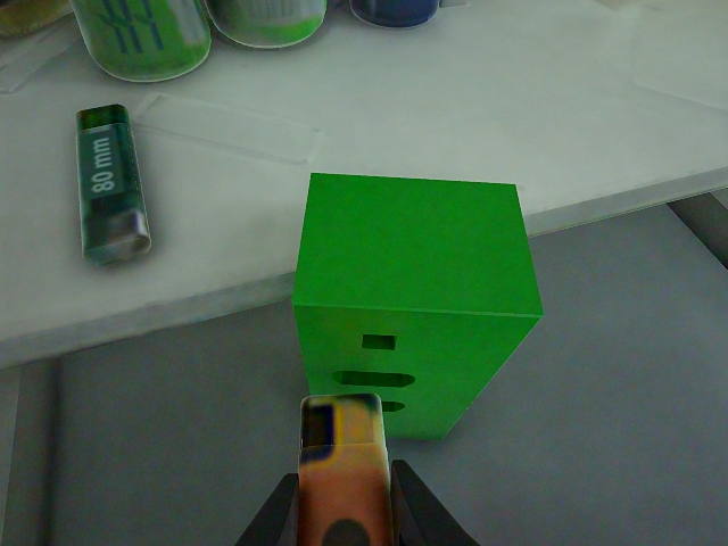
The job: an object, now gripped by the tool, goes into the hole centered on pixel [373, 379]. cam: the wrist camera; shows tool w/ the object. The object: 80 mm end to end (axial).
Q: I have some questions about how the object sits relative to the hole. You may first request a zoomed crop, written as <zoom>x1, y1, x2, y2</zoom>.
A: <zoom>240, 296, 490, 546</zoom>
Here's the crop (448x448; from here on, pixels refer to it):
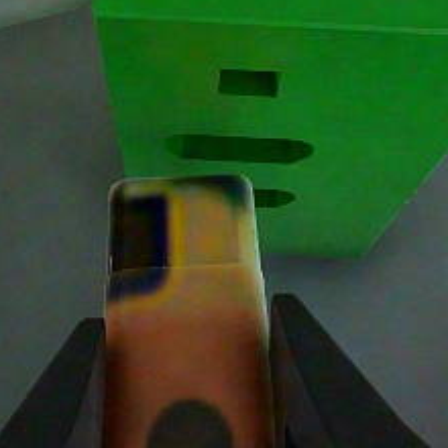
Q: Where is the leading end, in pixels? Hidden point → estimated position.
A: (181, 187)
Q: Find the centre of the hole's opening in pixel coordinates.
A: (238, 149)
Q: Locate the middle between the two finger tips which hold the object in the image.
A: (188, 343)
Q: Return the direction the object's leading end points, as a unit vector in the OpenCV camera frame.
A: [-0.07, -0.72, 0.69]
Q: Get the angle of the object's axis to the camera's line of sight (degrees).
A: 63
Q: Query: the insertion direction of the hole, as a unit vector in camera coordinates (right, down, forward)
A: [0.04, -0.83, 0.55]
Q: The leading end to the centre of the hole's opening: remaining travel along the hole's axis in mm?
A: 7 mm
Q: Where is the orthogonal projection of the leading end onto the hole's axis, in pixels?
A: (237, 193)
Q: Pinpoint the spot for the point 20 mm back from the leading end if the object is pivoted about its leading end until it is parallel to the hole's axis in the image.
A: (171, 326)
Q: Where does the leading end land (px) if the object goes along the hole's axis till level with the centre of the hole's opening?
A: (184, 143)
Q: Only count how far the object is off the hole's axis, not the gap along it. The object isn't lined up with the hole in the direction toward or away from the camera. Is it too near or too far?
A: Too near
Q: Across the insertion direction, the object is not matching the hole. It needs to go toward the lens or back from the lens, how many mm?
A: Back from the lens, 2 mm.
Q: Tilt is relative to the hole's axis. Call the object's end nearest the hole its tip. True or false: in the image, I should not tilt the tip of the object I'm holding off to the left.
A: True
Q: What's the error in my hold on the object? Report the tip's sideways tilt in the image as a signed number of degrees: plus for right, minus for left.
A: -6°
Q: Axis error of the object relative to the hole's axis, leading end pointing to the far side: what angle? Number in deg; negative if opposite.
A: 10
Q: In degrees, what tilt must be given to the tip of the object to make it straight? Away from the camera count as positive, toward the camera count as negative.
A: -10°
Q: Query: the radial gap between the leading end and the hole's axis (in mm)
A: 9
